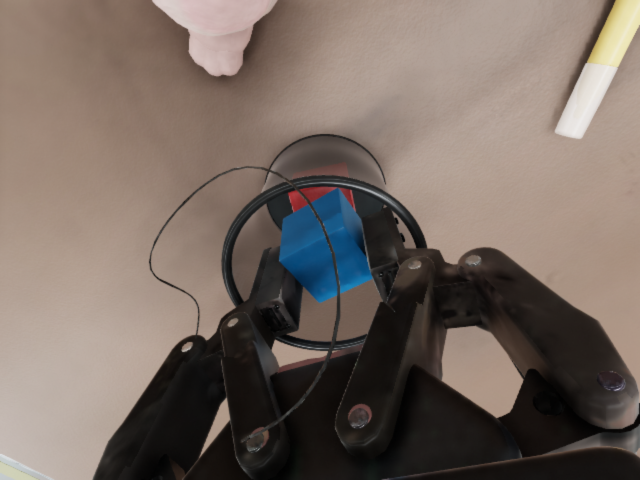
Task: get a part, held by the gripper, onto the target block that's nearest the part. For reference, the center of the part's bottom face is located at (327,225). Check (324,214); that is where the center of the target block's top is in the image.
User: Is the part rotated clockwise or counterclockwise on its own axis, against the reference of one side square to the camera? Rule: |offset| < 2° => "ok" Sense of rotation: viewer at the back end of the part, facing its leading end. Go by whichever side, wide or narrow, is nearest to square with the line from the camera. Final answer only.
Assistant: Counterclockwise

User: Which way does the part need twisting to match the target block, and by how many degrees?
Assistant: Clockwise, 20°

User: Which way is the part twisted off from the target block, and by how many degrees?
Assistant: Counterclockwise, 20°

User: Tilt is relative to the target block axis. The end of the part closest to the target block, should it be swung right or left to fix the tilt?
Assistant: It should be swung right.

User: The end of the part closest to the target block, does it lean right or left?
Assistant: It leans left.

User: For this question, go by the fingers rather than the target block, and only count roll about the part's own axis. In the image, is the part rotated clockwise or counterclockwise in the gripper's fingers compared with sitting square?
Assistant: counterclockwise

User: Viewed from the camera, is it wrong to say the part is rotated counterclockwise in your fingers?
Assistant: No

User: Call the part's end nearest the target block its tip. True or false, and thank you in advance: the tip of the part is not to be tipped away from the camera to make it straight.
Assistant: False

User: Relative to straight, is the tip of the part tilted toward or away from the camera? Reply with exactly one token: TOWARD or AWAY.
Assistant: TOWARD
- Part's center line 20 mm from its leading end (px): (329,248)
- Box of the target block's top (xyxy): [287, 179, 359, 245]
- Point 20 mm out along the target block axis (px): (324,230)
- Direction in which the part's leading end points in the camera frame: [-0.03, -0.61, 0.79]
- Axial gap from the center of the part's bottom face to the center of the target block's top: 15.1 mm
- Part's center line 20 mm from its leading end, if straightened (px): (327,243)
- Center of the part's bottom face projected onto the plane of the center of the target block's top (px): (327,213)
